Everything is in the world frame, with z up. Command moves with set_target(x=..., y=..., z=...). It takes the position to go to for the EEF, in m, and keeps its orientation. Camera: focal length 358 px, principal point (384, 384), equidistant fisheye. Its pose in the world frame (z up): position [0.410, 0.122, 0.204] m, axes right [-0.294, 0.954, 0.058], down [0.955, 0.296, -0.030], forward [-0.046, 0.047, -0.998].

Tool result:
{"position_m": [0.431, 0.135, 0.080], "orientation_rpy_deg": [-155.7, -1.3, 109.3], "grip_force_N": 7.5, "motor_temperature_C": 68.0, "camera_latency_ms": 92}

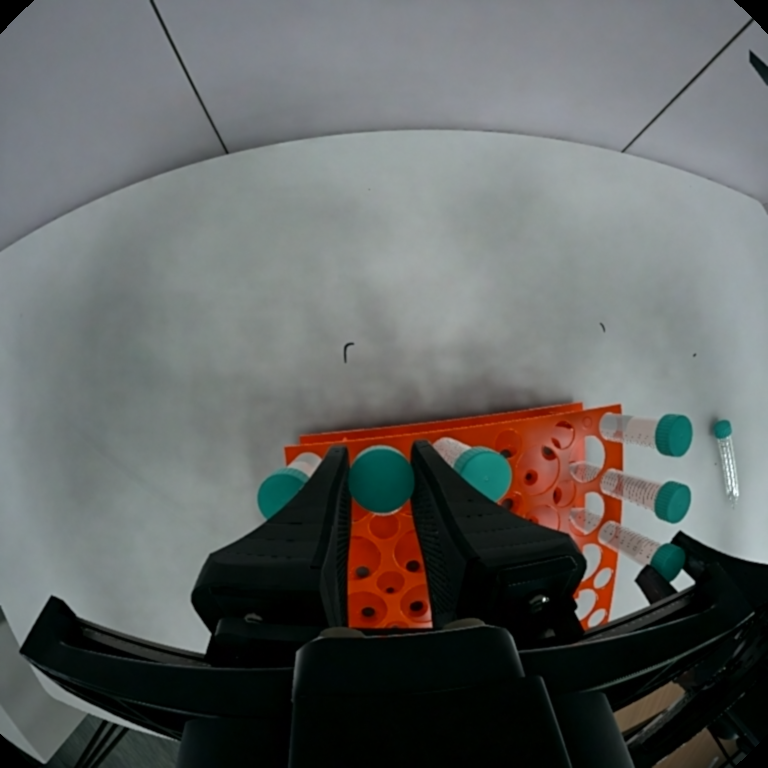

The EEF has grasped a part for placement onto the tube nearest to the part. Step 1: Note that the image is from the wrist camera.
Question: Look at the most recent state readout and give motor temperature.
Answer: 68.0 C
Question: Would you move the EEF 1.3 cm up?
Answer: set_target(x=0.431, y=0.135, z=0.093)
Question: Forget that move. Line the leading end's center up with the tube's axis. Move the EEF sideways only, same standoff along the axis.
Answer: set_target(x=0.438, y=0.138, z=0.080)
